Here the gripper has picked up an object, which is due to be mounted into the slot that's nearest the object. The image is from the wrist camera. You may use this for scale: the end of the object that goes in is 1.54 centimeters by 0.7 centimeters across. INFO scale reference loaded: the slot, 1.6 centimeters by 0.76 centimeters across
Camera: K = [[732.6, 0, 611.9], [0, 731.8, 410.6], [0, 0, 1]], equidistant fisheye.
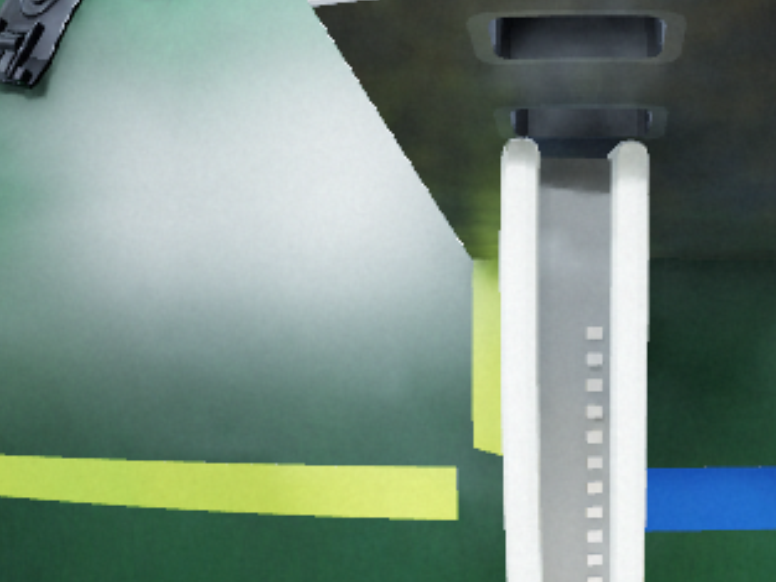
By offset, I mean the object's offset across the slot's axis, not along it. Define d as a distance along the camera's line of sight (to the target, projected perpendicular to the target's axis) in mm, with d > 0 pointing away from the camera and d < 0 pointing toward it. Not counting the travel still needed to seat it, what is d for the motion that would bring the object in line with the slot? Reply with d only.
4.9
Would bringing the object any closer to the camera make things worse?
Yes
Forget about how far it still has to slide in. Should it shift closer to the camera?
No
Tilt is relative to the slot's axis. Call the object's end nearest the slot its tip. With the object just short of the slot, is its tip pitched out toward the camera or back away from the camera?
Out toward the camera
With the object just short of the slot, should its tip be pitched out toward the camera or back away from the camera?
Back away from the camera
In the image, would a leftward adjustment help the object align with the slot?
No
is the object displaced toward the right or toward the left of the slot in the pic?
toward the left
